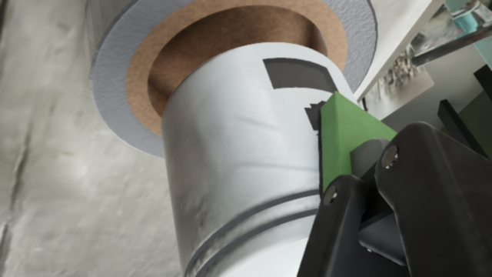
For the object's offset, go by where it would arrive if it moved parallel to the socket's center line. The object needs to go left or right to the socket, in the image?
Left
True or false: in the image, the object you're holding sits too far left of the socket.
False
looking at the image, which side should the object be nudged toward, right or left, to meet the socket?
left
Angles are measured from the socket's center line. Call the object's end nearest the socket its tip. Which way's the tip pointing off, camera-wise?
Away from the camera.
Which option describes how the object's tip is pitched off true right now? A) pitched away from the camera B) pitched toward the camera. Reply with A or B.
A
